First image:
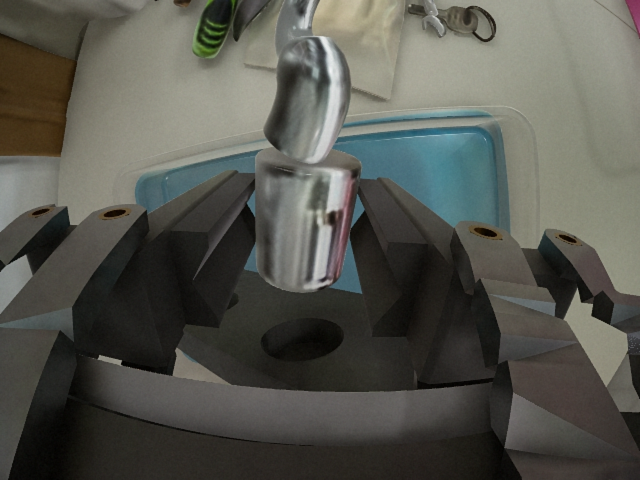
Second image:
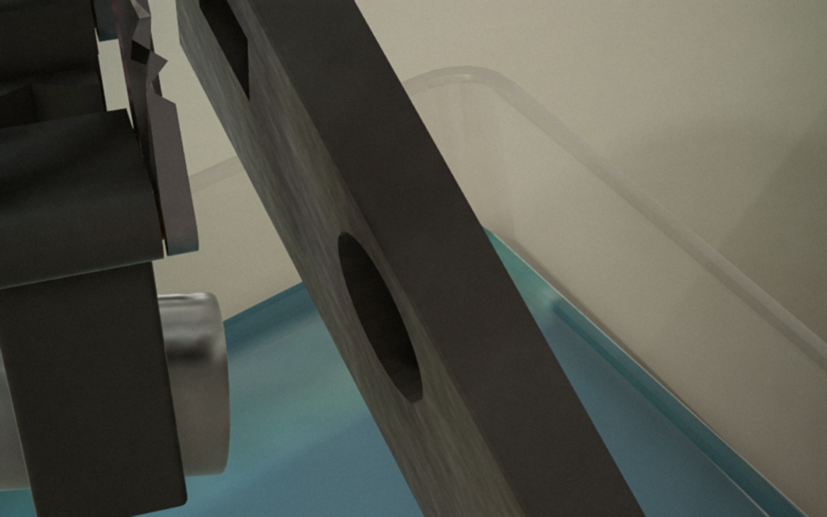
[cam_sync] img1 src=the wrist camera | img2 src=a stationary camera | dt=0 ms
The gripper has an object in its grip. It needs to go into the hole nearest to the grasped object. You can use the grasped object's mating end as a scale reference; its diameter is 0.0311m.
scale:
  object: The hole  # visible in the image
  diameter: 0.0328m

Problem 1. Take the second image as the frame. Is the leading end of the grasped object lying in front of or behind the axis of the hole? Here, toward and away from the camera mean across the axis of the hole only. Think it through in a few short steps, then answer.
The second image: leading end at (219, 383), hole at (379, 318)
The first image: leading end at (299, 265), hole at (302, 337)
Let g be the gap along the axis, d the offset away from the second image's camera, and s the offset downward in the second image
s ≈ -1.0 mm
In the second image it looks 29.4 mm out along the axis: 0.98 g + 0.21 d = 29.4
In the first image it looks 2.3 mm across the axis (right is positive): 0.89 d - 0.46 s = 2.3
Solving: g = 29.6 mm, d = 2.1 mm
Final answer: Behind

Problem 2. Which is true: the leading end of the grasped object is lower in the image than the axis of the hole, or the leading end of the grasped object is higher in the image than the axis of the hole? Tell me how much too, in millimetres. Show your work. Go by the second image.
Leading end at (219, 383), hole at (379, 318)
Gap along the axis ≈ 29.6 mm
Pushed straight in, it lands at (374, 314)
Its miss has a component of 5.9 px toward the top of the picture
Scale that way ≈ 5.74 px/mm
Offset = 5.9 / 5.74 = 1.0 mm
Final answer: Higher, 1.0 mm
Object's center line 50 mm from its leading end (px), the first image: (312, 124)
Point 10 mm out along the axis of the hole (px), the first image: (299, 315)
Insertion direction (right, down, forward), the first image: [0.09, 0.97, 0.23]
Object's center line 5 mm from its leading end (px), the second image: (190, 384)
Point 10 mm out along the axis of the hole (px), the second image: (327, 341)
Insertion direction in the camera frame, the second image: [0.89, -0.39, 0.24]
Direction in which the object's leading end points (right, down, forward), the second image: [0.97, -0.05, 0.22]
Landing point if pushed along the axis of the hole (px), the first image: (307, 336)
